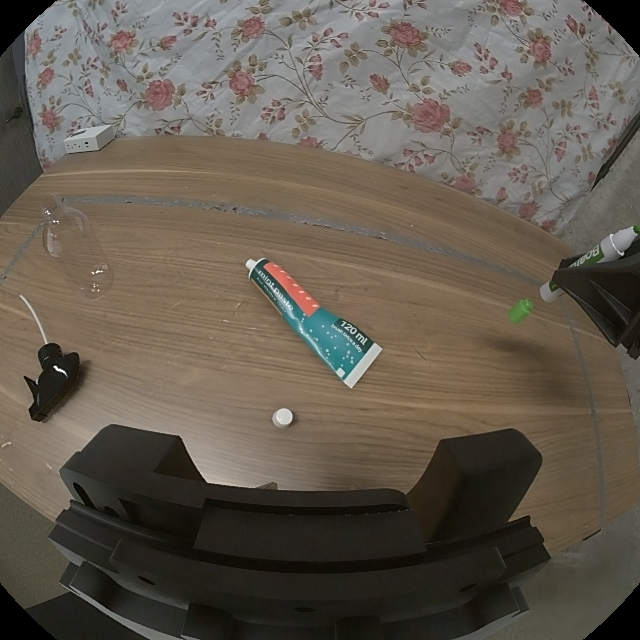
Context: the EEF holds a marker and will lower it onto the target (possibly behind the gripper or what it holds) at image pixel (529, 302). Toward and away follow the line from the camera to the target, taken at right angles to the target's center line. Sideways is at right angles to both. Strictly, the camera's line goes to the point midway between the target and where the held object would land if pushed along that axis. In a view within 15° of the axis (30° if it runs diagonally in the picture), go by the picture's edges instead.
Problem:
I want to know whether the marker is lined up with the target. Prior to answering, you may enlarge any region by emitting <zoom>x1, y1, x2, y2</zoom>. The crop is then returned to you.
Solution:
<zoom>500, 260, 600, 360</zoom>
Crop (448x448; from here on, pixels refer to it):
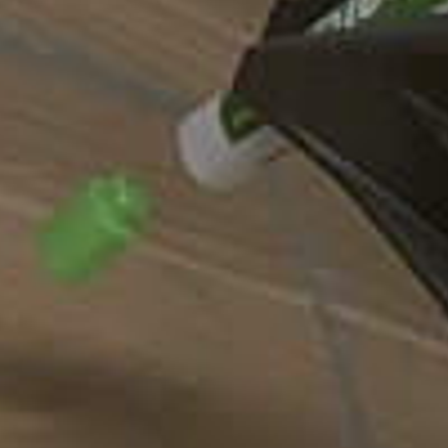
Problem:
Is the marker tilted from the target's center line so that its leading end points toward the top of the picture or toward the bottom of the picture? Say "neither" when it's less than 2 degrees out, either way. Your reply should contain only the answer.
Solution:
Up
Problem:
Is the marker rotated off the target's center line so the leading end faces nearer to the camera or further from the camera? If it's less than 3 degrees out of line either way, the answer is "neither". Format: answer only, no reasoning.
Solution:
Further
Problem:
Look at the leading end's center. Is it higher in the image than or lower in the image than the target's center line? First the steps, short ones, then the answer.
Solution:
Leading end at [206, 153], target at [133, 191]
Gap along the axis ≈ 22.6 mm
Pushed straight on, it lands at [139, 212]
Its miss has a component of 19.6 px toward the bottom of the picture
Scale that way ≈ 4.46 px/mm
Offset = 19.6 / 4.46 = 4.4 mm
So: Lower
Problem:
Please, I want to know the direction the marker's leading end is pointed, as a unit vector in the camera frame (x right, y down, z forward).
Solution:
[-0.02, 0.32, 0.95]
